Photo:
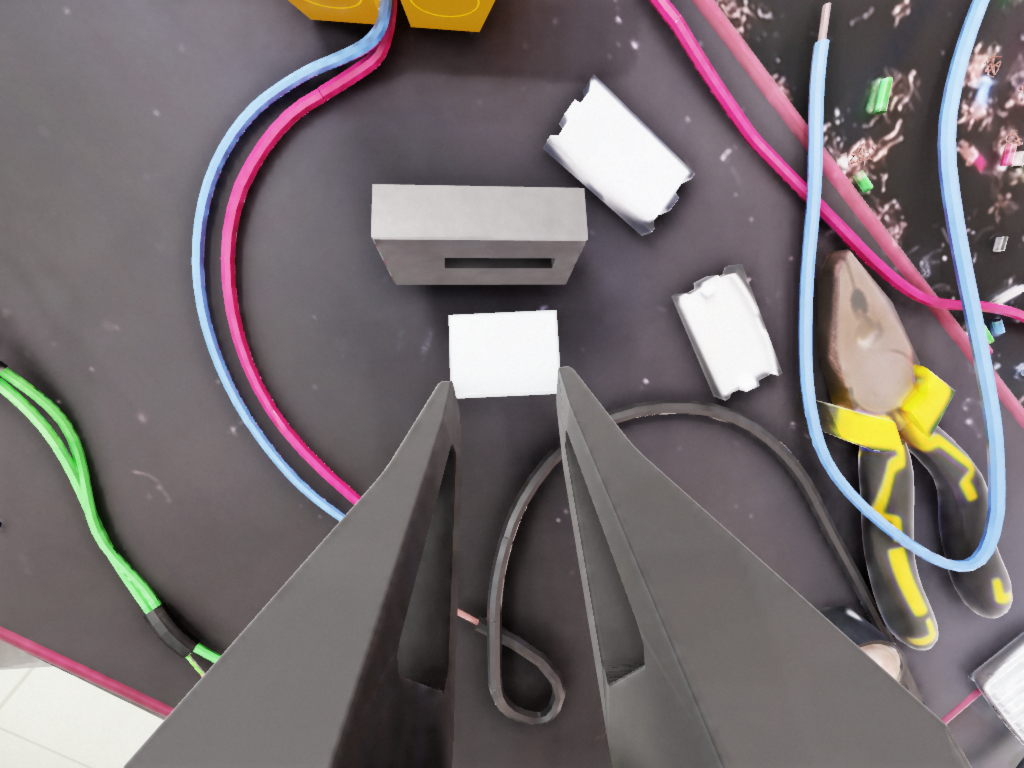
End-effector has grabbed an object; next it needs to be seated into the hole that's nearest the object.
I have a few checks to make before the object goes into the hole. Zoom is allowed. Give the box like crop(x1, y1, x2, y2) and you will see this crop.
crop(400, 200, 640, 440)
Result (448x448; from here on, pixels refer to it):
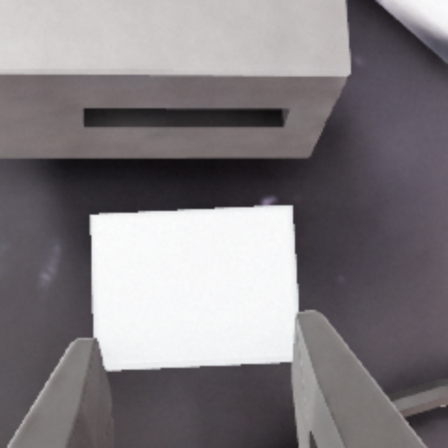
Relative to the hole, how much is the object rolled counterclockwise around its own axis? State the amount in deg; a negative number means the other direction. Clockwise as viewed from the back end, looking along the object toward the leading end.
+5
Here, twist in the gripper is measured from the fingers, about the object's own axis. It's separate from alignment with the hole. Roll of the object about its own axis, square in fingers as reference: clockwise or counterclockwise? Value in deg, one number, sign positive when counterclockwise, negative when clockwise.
0
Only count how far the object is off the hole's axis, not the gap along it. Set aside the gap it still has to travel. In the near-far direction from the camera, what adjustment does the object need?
Move it farther from the camera.
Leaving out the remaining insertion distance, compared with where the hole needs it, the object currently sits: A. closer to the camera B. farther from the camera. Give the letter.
A
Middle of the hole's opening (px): (185, 118)
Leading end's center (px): (191, 212)
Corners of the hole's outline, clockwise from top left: (80, 108), (290, 108), (283, 127), (83, 127)
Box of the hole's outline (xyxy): [80, 108, 290, 127]
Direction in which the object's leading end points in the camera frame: [-0.05, -0.99, 0.14]
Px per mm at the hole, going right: 6.6
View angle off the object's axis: 72°
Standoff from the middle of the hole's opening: 18 mm
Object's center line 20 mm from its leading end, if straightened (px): (196, 355)
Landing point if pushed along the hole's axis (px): (187, 95)
